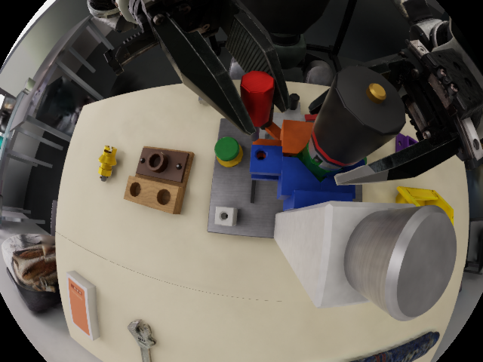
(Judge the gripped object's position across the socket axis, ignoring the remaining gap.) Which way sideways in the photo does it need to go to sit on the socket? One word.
right
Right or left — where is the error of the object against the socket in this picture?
Left
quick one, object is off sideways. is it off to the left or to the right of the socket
to the left
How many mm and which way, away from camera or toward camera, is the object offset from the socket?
9.0 mm away from the camera.
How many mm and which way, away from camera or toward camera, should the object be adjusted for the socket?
9.0 mm toward the camera.
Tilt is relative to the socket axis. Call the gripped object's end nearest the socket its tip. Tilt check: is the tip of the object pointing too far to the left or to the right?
left
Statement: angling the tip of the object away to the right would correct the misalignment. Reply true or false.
true
